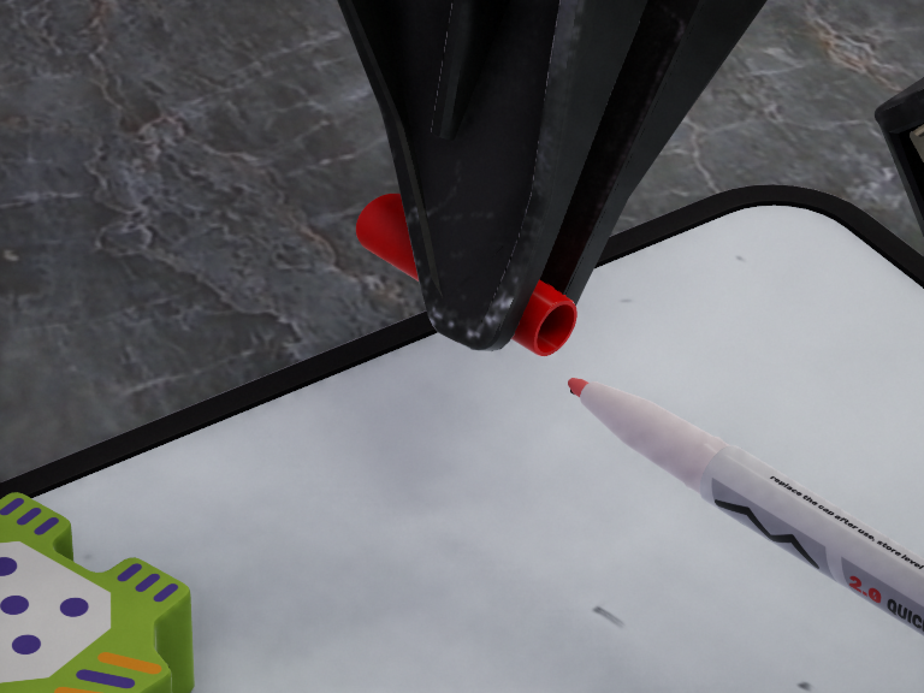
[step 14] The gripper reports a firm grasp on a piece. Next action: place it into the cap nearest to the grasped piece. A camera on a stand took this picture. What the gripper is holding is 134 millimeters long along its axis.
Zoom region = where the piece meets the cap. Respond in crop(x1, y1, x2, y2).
crop(440, 240, 700, 500)
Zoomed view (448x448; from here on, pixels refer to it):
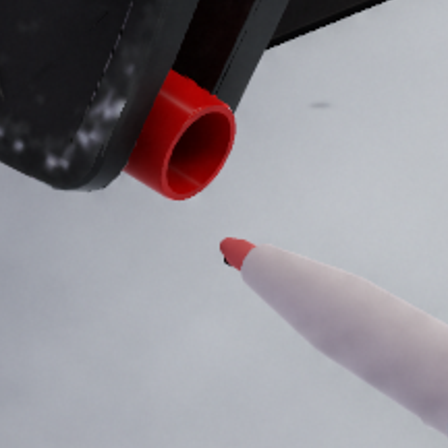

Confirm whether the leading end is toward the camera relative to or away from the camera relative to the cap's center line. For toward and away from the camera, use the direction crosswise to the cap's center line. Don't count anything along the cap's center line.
away

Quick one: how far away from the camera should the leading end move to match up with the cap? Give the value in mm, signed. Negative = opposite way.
-3

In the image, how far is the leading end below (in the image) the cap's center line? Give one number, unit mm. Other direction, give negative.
6

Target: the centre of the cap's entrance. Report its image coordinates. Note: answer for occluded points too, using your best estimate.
x=198, y=152

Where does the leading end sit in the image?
x=222, y=243

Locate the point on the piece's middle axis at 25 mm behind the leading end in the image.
x=419, y=362

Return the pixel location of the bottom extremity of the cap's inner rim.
x=173, y=192

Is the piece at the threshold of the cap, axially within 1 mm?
no

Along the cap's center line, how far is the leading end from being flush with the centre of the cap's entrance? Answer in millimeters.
6 mm

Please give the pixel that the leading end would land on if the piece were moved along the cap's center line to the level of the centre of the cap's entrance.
x=178, y=215

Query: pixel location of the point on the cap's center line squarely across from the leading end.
x=242, y=180
